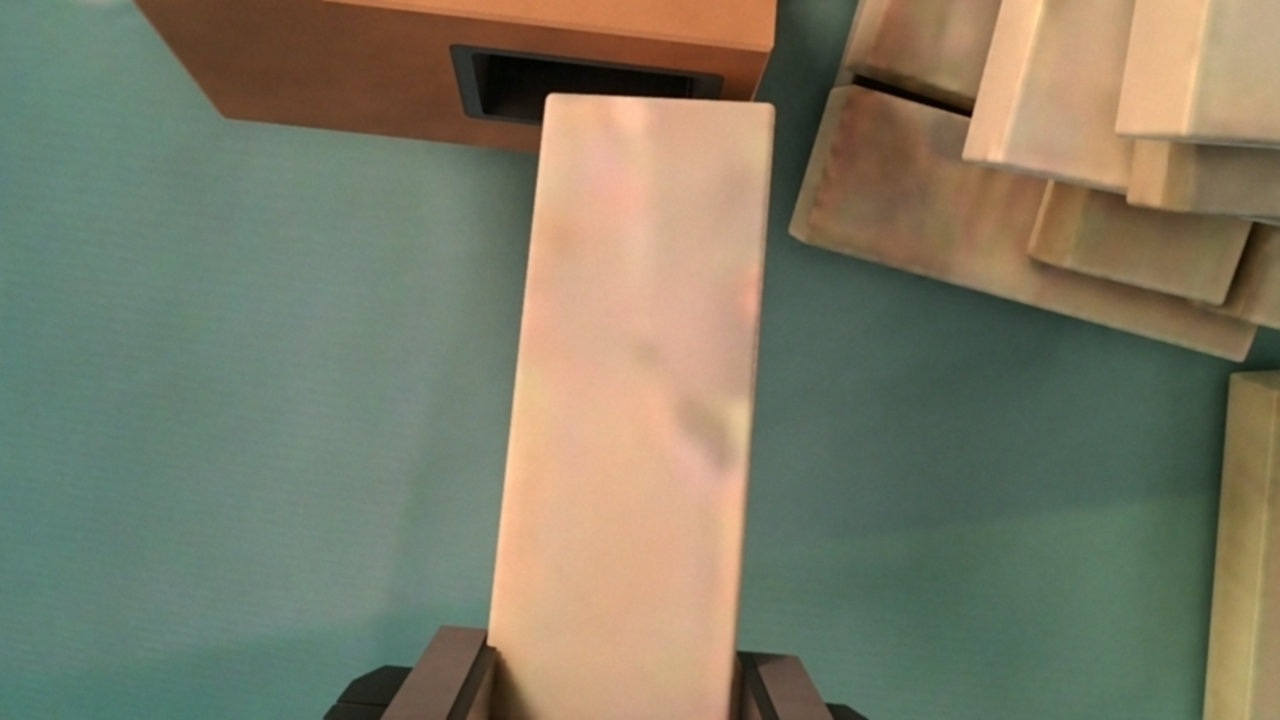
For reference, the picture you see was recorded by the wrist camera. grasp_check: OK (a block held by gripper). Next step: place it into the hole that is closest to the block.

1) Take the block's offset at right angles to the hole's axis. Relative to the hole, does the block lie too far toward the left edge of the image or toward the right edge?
It lies too far toward the right edge.
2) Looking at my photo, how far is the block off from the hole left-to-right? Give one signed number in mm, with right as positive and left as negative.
+9.3 mm
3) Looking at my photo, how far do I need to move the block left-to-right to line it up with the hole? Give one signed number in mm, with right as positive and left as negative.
-9.3 mm
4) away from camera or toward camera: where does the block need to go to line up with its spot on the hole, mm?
away from camera, 4.6 mm
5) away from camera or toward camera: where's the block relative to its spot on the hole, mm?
toward camera, 4.6 mm
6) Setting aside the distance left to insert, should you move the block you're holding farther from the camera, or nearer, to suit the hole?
Farther
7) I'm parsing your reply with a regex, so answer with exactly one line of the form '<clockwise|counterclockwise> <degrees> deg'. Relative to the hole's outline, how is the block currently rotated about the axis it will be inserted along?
counterclockwise 8.9 deg
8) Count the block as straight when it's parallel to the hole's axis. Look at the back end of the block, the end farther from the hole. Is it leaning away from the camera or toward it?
Away
